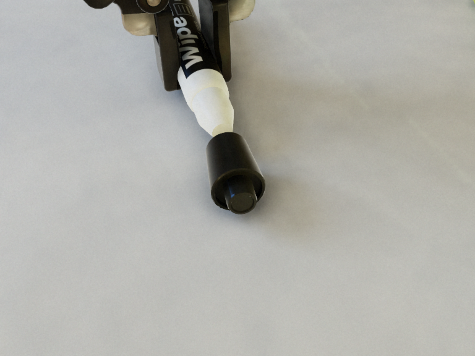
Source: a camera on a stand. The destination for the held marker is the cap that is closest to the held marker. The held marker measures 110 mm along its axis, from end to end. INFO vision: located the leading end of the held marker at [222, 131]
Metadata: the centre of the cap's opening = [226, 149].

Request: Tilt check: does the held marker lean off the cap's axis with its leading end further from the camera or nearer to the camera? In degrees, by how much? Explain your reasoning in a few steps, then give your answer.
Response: Leading end at [222, 131]
50 mm back along its center line: [191, 56]
If it were straight, that would be at [201, 61]
The difference has a component of 8.4 px nearer to the camera
At about 2.05 px/mm, that's 8.4 / 2.05 = 4.1 mm
Its rear end leans asin(4.1 / 50) = 5° that way, so its leading end points further from the camera
Answer: 5° further
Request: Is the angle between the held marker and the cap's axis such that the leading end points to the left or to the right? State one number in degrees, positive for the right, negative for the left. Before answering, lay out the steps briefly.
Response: Leading end at [222, 131]
50 mm back along its center line: [191, 56]
If it were straight, that would be at [201, 61]
The difference has a component of 8.5 px to the left
At about 2.39 px/mm, that's 8.5 / 2.39 = 3.6 mm
Its rear end leans asin(3.6 / 50) = 4° that way, so its leading end points to the right
Answer: 4
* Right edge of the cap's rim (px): [245, 143]
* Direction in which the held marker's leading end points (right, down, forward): [0.27, 0.67, -0.69]
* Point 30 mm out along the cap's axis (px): [212, 102]
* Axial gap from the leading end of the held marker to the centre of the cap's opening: 10.4 mm
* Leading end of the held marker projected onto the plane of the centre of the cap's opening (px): [227, 148]
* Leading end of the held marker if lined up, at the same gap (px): [221, 132]
